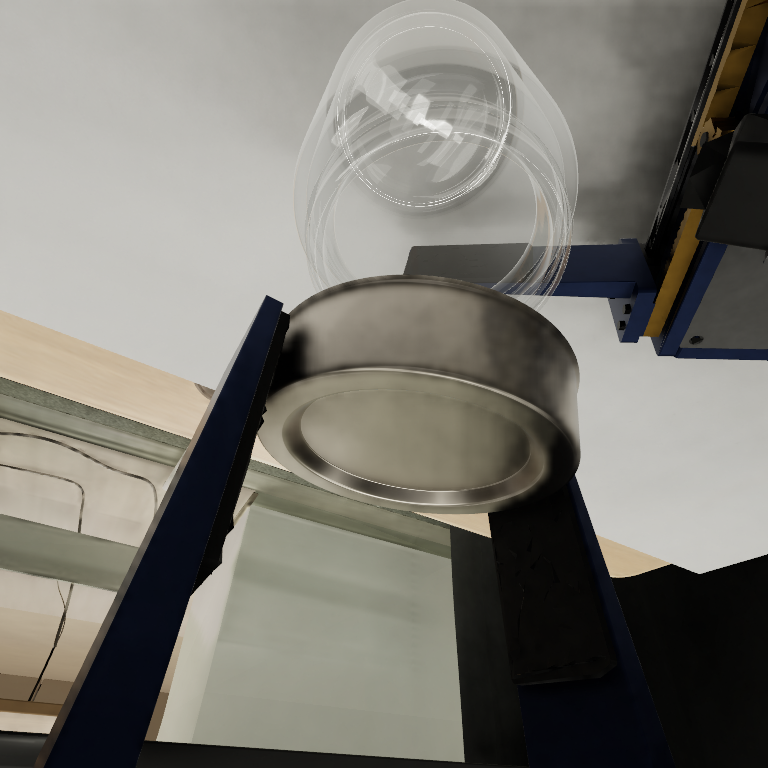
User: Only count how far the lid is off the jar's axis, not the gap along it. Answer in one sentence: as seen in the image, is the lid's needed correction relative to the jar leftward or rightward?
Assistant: Its needed correction is rightward.
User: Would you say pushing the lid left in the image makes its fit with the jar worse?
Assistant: Yes
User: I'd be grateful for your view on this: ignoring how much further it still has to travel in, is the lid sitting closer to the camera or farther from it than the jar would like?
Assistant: farther
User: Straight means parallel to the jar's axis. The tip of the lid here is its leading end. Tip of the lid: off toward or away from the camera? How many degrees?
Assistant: Toward, 8°
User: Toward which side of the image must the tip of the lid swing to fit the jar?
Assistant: Left
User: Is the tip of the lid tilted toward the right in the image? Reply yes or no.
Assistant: yes
